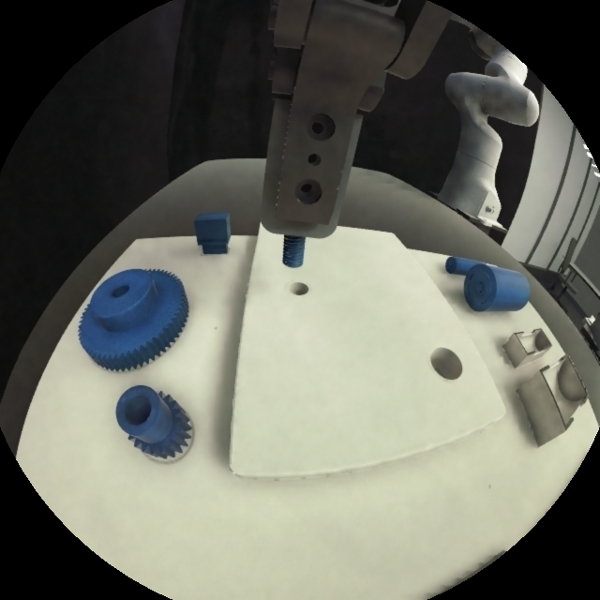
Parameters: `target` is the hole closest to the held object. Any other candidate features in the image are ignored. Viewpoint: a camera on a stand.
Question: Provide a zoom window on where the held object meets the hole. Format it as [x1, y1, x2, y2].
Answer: [200, 200, 320, 320]
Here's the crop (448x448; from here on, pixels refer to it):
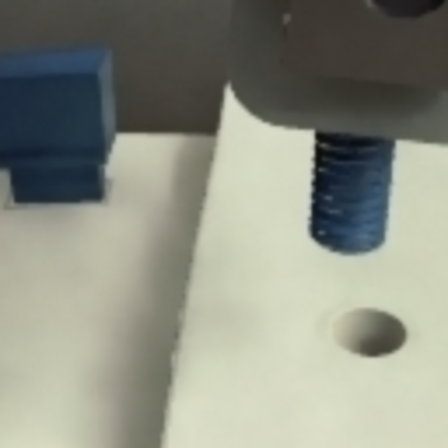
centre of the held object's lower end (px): (347, 236)
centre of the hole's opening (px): (368, 330)
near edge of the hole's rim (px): (366, 355)
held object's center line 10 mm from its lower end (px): (355, 148)
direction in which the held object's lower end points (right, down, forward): [-0.09, 0.75, 0.66]
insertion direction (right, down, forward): [-0.10, 0.74, 0.67]
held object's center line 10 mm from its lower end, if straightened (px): (355, 148)
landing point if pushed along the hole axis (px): (335, 366)
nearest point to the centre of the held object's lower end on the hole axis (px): (383, 205)
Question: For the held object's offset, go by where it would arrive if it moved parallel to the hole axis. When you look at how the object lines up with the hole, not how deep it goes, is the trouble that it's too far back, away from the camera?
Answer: No
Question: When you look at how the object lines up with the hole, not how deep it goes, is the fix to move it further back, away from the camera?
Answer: Yes
